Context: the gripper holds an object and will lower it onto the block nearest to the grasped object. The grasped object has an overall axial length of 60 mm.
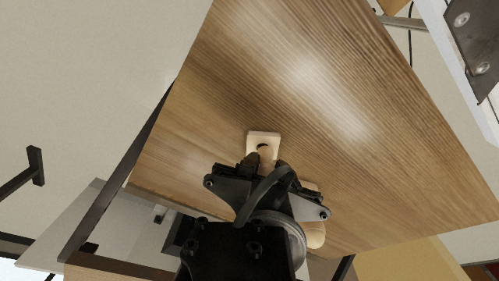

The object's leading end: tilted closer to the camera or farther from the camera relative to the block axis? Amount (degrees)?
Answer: Farther, 24 degrees

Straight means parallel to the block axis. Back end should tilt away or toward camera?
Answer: away

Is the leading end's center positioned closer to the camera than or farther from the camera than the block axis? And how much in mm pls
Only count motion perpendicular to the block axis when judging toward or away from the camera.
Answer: Farther, 2 mm

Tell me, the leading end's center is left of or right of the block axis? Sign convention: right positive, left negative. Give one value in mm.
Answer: +4
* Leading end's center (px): (265, 154)
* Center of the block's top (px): (262, 148)
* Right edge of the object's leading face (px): (274, 154)
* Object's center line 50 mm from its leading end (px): (265, 170)
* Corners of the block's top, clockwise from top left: (246, 134), (281, 136), (276, 160), (245, 158)
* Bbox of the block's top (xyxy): [245, 134, 281, 160]
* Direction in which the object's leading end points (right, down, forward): [0.09, -0.27, 0.96]
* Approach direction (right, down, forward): [0.06, -0.64, 0.77]
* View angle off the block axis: 42 degrees
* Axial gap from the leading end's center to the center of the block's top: 10 mm
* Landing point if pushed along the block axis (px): (265, 149)
